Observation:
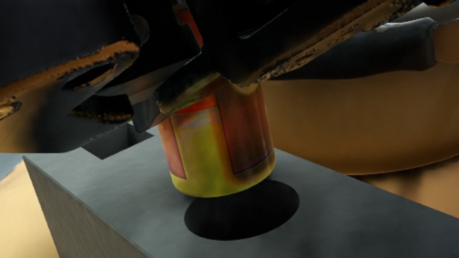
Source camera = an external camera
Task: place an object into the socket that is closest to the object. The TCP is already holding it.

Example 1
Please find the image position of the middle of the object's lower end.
[224, 172]

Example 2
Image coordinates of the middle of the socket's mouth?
[240, 207]

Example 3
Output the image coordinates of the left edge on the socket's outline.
[183, 219]

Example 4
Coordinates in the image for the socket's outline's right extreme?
[298, 195]

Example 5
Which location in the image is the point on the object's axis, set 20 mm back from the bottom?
[207, 100]

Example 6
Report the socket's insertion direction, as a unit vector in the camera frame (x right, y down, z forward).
[0.25, 0.86, 0.45]

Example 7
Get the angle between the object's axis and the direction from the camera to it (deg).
64°

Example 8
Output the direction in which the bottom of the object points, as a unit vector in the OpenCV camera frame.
[0.27, 0.86, 0.44]

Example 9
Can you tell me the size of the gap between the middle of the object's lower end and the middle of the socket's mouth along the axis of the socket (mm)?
2.5 mm

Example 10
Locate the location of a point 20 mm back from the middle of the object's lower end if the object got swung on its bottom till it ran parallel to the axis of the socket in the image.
[208, 100]

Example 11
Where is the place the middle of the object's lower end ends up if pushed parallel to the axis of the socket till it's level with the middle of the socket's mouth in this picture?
[226, 180]

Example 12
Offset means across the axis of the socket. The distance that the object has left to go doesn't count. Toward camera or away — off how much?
15.3 mm away from the camera.

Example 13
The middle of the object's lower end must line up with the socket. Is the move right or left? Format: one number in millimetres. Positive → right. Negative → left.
2.1

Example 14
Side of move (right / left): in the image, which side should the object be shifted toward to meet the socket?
Right
